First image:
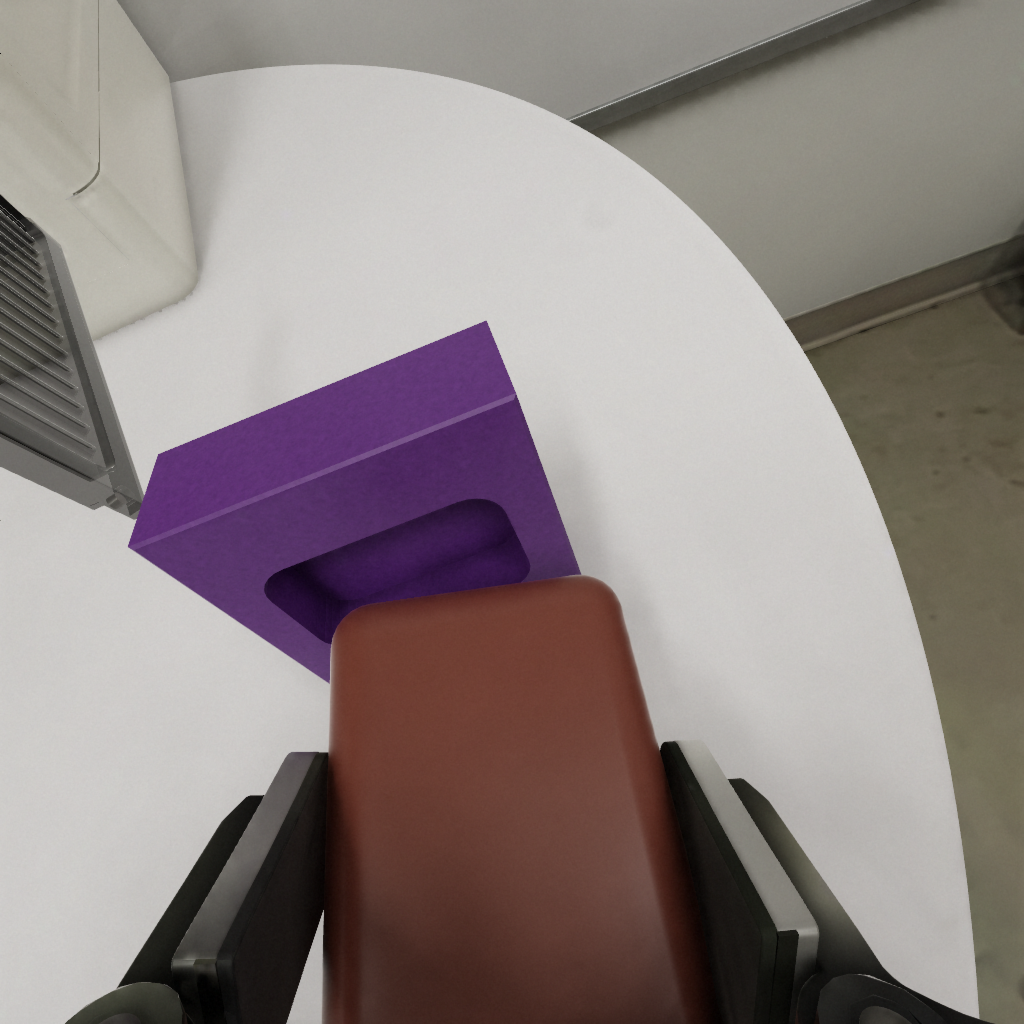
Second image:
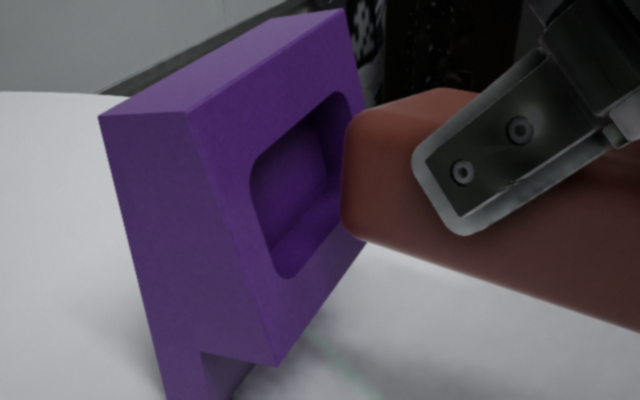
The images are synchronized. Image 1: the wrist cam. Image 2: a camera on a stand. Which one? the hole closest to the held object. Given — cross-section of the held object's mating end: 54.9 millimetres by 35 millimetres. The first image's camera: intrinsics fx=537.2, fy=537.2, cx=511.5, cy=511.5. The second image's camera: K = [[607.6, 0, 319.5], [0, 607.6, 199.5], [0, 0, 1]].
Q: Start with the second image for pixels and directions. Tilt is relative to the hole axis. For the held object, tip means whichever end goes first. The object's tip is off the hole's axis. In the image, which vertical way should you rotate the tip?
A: Down

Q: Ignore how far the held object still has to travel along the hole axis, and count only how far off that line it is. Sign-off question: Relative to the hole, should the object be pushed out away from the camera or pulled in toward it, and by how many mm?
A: In toward the camera, 13 mm

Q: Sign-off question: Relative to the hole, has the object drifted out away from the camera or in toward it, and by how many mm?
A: Out away from the camera, 13 mm

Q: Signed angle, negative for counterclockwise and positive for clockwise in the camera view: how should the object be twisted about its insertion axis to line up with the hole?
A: -14°

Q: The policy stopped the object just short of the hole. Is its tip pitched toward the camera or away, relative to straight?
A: Its tip is pitched away from the camera.

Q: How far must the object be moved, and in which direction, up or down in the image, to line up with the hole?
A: 8 mm down

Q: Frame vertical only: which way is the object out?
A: Toward the top
